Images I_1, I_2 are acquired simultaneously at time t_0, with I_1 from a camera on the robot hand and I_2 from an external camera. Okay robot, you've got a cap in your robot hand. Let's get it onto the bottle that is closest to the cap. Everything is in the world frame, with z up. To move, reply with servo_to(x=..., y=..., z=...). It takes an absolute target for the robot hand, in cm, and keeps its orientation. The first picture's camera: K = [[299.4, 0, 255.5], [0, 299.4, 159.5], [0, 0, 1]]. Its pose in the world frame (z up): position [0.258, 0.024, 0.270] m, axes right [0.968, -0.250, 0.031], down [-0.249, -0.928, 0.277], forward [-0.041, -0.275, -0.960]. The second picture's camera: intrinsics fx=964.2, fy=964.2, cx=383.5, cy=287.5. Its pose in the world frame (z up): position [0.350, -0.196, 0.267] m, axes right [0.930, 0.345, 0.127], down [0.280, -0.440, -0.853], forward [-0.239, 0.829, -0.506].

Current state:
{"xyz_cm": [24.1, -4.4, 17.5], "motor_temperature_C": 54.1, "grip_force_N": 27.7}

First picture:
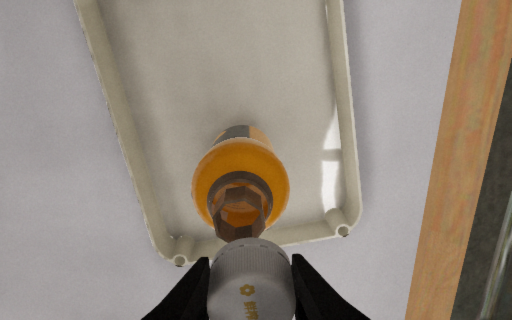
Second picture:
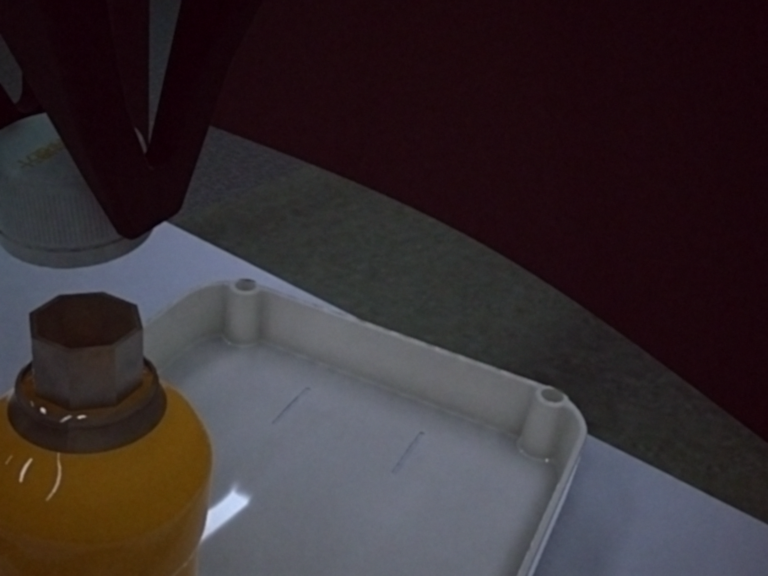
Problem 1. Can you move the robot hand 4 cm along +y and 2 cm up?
servo_to(x=24.1, y=-0.4, z=19.5)
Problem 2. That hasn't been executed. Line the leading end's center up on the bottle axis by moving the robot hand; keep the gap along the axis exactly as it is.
servo_to(x=23.7, y=-3.8, z=17.5)
